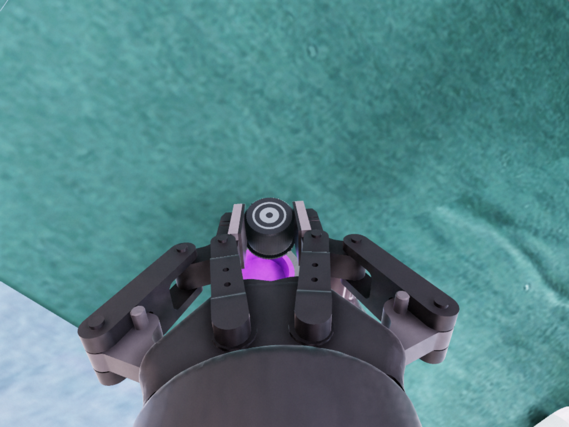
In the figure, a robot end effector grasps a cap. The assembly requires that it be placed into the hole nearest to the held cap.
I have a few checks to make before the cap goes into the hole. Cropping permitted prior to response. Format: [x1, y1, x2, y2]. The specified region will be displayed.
[210, 170, 330, 290]
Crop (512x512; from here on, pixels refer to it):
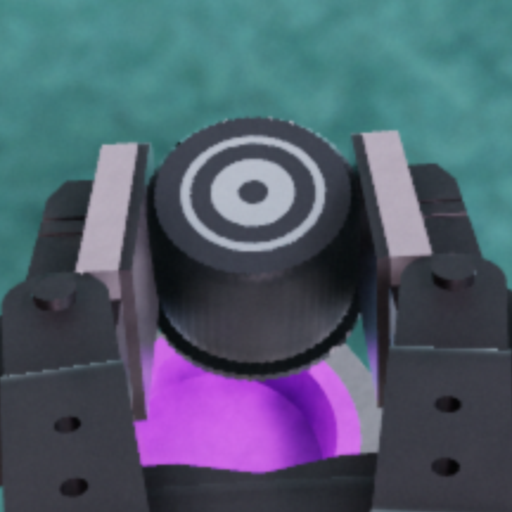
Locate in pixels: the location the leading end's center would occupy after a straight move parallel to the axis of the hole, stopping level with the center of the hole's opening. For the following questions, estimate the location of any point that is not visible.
(213, 421)
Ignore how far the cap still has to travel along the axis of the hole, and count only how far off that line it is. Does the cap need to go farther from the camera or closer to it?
Farther from the camera, by 2 mm.
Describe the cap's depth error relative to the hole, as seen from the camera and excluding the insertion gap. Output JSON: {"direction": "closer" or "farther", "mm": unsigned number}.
{"direction": "closer", "mm": 2}
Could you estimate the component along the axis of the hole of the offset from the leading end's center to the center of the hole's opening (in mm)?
35 mm
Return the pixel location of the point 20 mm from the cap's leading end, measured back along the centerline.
(253, 201)
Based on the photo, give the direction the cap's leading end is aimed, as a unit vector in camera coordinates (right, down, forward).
[-0.01, 0.61, 0.79]
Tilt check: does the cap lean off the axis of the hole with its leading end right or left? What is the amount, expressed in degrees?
right, 11°
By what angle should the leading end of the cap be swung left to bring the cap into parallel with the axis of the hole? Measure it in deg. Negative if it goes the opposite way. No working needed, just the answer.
11
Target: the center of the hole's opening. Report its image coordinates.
(239, 421)
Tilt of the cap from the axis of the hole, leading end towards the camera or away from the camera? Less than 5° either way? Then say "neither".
away
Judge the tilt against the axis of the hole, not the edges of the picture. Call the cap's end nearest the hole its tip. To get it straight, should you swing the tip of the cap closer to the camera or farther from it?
closer
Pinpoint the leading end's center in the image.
(256, 285)
